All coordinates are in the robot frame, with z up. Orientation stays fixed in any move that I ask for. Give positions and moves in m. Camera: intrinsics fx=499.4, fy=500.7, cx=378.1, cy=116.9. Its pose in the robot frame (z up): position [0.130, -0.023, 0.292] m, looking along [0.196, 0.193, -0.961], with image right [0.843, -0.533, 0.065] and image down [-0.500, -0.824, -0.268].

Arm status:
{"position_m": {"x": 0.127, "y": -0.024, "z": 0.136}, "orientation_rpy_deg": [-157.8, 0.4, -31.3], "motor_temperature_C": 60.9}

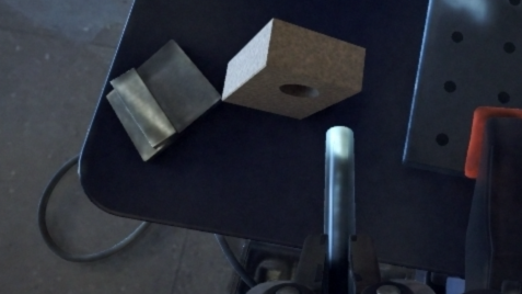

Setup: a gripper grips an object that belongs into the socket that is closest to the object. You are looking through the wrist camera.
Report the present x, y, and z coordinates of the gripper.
{"x": 0.127, "y": -0.024, "z": 0.136}
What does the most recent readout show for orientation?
[-157.8, 0.4, -31.3]
